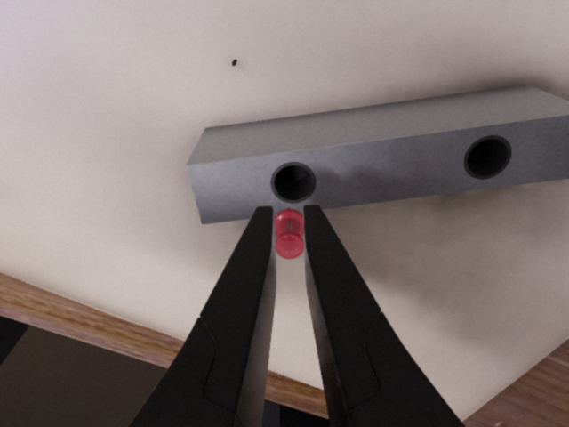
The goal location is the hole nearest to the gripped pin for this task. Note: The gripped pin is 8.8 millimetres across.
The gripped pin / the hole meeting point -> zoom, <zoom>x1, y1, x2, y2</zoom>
<zoom>210, 110, 390, 290</zoom>
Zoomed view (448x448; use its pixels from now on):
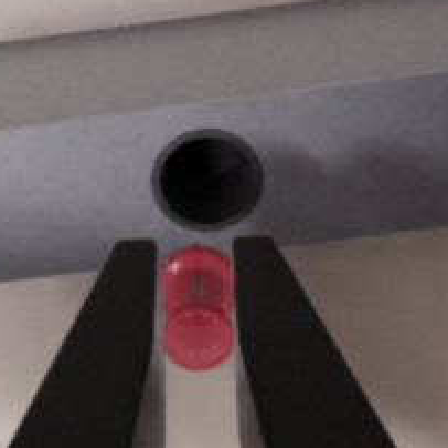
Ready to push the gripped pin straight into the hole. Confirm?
No. Tilt the gripped pin's rear end 5° away from the camera, pivoting on its leading end. Move the gripped pin 1.8 mm right. Then guide it straight in.
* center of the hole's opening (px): x=207, y=181
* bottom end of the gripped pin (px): x=196, y=240
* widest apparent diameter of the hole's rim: 95 px
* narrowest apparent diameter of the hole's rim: 86 px
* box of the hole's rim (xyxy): [160, 137, 254, 223]
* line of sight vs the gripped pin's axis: 23°
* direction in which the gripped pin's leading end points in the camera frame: [0.00, -0.40, 0.92]
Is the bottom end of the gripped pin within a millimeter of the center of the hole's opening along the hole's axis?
no
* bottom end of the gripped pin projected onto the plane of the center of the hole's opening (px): x=193, y=187
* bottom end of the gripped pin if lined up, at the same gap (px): x=210, y=234
